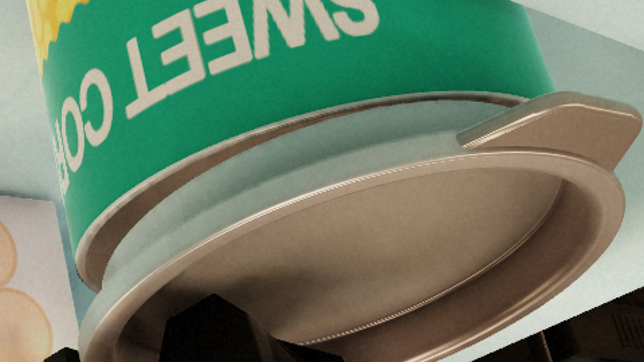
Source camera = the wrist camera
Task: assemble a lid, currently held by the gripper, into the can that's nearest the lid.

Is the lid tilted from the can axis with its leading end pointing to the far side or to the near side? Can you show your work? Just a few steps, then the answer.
Leading end at (333, 240)
10 mm back along its center line: (360, 318)
If it were straight, that would be at (356, 322)
The difference has a component of 2.1 px to the near side
At about 2.22 px/mm, that's 2.1 / 2.22 = 0.9 mm
Its rear end leans asin(0.9 / 10) = 5° that way, so its leading end points to the far side
Answer: Far side
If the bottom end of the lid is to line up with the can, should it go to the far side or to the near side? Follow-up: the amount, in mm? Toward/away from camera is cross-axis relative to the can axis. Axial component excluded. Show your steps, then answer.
Leading end at (333, 240), can at (325, 222)
Gap along the axis ≈ 3.7 mm
Pushed straight in, it lands at (325, 211)
Its miss has a component of 10.2 px to the near side
Scale that way ≈ 2.88 px/mm
Offset = 10.2 / 2.88 = 3.5 mm
Answer: 3.5 mm to the far side
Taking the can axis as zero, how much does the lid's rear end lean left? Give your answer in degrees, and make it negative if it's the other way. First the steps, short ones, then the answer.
Leading end at (333, 240)
10 mm back along its center line: (360, 318)
If it were straight, that would be at (356, 322)
The difference has a component of 5.1 px right
At about 8.98 px/mm, that's 5.1 / 8.98 = 0.6 mm
Its rear end leans asin(0.6 / 10) = 3° that way, so its leading end points left
Answer: -3
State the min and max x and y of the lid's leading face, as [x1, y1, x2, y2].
[100, 98, 560, 344]
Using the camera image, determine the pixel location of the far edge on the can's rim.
(343, 287)
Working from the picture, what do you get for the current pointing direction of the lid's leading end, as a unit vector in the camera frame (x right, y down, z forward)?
[-0.27, -0.86, 0.44]
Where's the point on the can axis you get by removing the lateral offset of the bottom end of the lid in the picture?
(333, 250)
